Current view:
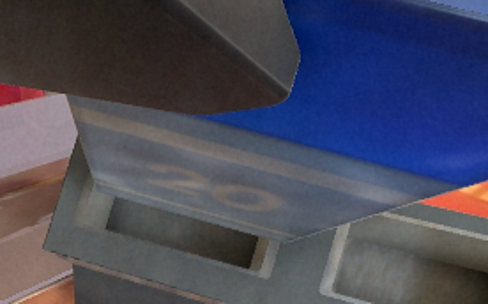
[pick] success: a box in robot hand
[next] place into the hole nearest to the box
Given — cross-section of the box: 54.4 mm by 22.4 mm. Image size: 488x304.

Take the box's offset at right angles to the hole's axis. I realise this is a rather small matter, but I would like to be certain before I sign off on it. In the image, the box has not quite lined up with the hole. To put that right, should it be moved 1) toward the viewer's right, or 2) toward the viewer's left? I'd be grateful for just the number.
2
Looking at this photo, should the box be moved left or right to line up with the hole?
It should be moved left.
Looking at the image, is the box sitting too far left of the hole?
No
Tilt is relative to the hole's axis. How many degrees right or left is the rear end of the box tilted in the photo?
8° right.
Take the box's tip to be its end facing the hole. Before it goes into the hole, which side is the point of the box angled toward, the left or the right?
It's angled toward the left.
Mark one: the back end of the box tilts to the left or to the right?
right
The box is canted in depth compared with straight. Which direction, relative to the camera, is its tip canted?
Away from the camera
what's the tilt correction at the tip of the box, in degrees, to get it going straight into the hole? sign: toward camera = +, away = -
+4°
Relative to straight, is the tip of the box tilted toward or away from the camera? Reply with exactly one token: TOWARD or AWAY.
AWAY
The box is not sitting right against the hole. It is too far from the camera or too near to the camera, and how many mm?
Too far from the camera, by 5.2 mm.
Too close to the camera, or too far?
Too far.
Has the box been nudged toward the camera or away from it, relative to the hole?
Away from it
